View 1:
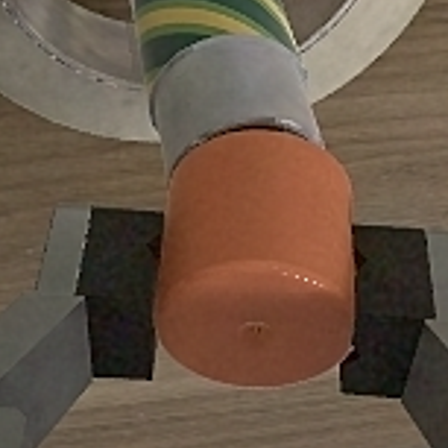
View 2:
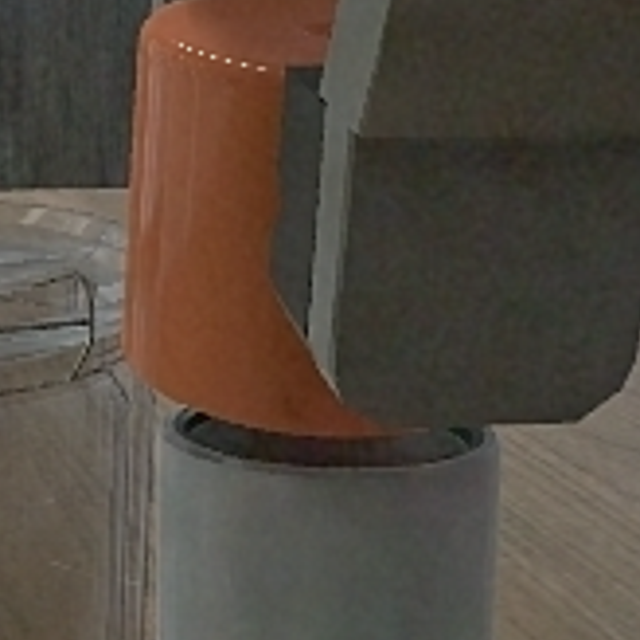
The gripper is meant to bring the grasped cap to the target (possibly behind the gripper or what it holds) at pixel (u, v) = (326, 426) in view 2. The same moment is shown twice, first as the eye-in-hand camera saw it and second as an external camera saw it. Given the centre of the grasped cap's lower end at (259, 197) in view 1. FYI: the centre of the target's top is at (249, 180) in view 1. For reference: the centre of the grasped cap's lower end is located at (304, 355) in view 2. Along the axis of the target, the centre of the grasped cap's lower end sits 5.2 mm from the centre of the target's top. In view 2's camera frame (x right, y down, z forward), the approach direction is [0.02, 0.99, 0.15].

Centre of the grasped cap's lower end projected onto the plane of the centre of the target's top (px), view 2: (303, 425)
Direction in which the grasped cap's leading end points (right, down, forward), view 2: [-0.01, 0.93, 0.35]
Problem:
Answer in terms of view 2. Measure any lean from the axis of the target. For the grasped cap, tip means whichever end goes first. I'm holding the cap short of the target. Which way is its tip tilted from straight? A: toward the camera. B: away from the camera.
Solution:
B
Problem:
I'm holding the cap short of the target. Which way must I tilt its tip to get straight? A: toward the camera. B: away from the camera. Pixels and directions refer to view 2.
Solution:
A
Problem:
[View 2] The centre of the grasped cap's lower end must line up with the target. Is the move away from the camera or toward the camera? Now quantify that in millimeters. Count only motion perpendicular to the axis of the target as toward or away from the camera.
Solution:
0.0 mm
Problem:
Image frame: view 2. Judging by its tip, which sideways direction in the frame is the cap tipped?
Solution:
Left
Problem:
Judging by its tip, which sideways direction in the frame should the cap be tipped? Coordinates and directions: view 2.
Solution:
Right
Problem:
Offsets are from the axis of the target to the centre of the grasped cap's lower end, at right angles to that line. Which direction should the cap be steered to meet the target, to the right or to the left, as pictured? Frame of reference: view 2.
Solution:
It should be steered to the right.
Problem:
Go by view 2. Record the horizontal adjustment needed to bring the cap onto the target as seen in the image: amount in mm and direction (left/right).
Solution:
1.7 mm right
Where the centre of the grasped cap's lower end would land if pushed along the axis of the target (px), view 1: (253, 172)
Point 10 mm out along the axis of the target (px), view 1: (261, 229)
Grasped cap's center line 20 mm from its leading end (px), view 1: (256, 307)
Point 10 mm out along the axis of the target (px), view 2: (328, 291)
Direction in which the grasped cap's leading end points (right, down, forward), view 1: [0.06, -0.71, 0.70]
